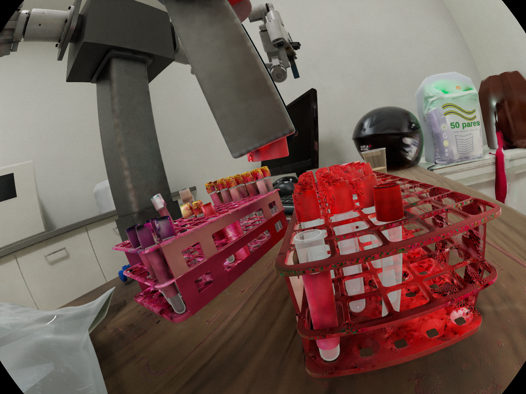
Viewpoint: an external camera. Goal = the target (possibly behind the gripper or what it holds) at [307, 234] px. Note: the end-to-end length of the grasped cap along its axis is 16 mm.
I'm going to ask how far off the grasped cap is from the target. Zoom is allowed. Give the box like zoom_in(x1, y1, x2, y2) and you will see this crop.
zoom_in(190, 110, 380, 300)
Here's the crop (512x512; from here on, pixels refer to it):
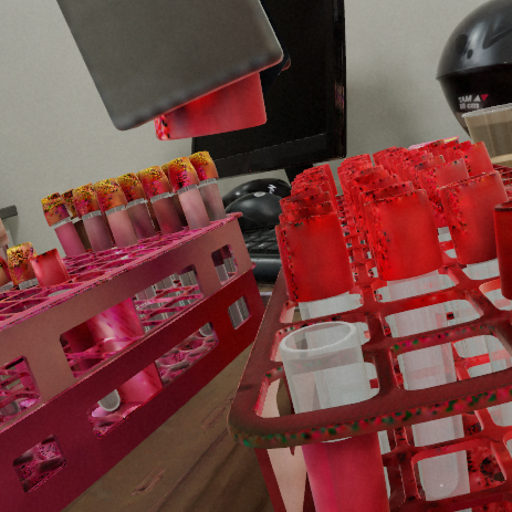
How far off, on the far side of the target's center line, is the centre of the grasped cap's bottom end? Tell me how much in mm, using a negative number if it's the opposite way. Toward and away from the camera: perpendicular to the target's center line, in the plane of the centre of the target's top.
-1.9
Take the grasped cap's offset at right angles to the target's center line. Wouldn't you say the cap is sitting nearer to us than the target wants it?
Yes
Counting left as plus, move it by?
-7.1 mm
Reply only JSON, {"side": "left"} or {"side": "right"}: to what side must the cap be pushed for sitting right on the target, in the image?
{"side": "right"}
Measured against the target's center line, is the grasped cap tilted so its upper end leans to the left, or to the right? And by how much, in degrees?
6° right
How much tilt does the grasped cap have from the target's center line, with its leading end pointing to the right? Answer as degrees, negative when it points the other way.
-6
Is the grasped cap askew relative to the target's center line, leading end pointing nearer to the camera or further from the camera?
further
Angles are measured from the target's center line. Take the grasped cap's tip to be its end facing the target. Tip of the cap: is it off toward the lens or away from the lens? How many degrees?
Away from the lens, 6°
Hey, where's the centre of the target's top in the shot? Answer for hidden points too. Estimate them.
(317, 335)
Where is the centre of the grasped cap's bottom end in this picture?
(212, 131)
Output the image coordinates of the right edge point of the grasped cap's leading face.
(267, 122)
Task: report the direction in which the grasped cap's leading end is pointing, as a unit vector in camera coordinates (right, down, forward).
[0.17, 0.96, 0.23]
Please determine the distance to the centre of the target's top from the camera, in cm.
8.2 cm
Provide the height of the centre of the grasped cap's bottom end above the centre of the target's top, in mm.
30.9
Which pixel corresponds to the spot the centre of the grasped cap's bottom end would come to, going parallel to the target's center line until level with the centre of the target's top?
(269, 352)
